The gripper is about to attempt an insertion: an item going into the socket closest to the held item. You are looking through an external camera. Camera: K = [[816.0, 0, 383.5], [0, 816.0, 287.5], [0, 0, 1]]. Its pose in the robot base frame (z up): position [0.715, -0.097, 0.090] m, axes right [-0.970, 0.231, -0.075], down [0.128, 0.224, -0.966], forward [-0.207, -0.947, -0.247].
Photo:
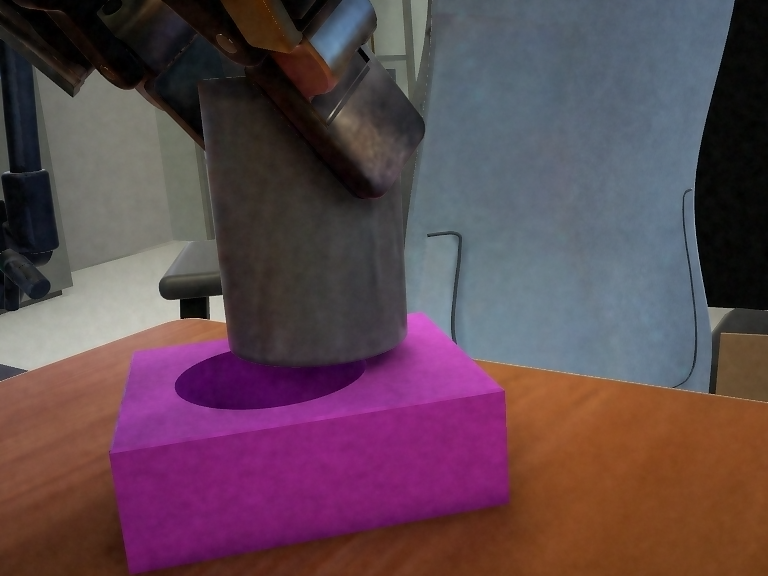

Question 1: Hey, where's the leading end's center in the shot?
[319, 337]
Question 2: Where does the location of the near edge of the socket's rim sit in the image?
[272, 407]
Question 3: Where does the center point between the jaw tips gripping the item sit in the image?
[335, 171]
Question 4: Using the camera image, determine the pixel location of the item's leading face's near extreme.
[325, 367]
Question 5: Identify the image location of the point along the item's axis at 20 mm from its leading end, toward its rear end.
[312, 256]
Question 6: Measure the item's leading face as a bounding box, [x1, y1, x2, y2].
[229, 313, 407, 368]
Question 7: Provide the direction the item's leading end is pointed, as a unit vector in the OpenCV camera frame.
[0.06, 0.97, 0.24]
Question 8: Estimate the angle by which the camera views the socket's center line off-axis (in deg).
71°
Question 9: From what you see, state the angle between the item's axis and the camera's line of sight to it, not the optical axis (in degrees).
73°
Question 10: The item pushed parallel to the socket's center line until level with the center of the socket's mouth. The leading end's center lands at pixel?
[320, 356]
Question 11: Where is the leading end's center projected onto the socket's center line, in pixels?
[269, 352]
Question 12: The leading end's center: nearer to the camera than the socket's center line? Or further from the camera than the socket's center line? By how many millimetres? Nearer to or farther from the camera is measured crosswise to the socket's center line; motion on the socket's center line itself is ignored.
further, 7.0 mm
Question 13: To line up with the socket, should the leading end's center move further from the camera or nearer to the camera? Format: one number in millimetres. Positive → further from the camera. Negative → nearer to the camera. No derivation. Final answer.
-7.0
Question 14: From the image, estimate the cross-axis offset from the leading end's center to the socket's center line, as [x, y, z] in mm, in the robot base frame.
[12.6, 5.8, 0.0]
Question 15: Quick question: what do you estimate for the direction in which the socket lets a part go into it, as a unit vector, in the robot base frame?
[0.00, 0.00, -1.00]
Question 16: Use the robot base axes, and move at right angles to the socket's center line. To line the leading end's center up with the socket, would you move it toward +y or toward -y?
+y
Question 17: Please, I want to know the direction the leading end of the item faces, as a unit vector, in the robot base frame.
[0.02, 0.00, -1.00]
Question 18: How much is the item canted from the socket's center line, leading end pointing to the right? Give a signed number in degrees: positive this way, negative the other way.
-1
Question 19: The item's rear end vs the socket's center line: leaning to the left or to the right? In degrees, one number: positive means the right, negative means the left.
1
